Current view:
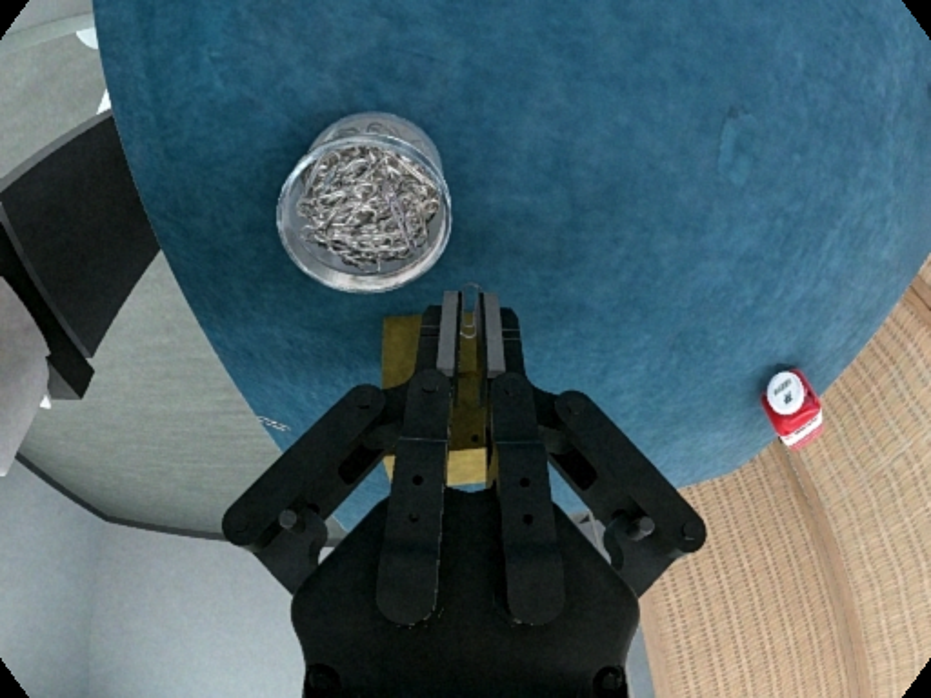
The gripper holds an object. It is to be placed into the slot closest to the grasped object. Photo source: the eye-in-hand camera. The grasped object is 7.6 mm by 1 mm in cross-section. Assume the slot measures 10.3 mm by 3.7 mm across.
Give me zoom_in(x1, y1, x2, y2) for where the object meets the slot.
zoom_in(380, 230, 570, 420)
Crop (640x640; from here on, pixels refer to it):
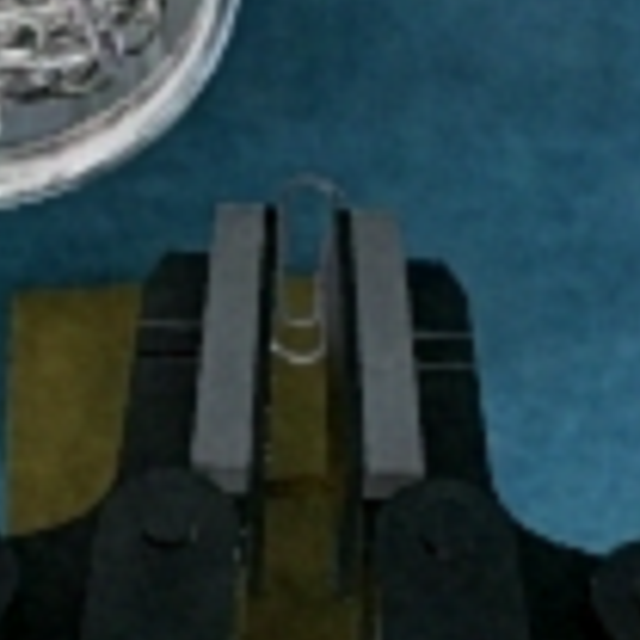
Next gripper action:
Roll the object 16° counterclockwise, as seen from its rear end. Then guide it straight in.
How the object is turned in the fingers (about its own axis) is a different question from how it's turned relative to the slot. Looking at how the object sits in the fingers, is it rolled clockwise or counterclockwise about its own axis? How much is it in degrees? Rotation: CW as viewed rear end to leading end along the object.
Unclear from this view: probably between 27° clockwise and 6° counterclockwise. I'd look again from closer, or from another side.
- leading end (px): [295, 359]
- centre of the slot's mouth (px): [288, 487]
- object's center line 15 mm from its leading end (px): [301, 270]
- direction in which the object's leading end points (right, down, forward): [-0.04, 0.65, 0.76]
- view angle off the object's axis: 42°
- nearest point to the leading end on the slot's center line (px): [297, 361]
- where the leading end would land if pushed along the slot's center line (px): [287, 486]
